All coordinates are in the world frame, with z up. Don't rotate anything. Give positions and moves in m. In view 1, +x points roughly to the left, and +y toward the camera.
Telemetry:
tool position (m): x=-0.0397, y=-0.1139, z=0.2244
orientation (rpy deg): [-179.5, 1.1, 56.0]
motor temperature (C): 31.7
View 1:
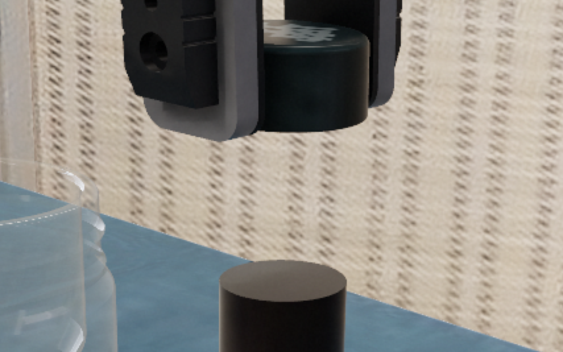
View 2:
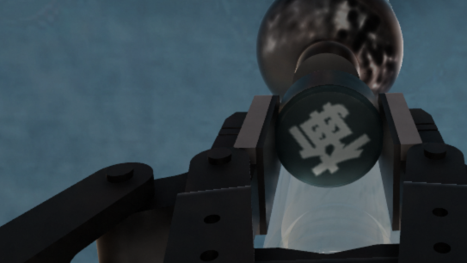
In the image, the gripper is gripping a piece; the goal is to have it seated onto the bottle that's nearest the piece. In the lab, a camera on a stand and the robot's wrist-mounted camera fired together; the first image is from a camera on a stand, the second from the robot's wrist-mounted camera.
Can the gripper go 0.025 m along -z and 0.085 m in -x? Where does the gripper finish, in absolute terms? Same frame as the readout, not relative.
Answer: x=-0.1247, y=-0.1139, z=0.1994
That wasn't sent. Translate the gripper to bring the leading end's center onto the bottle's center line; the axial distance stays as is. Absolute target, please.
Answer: x=-0.0394, y=-0.1161, z=0.2244
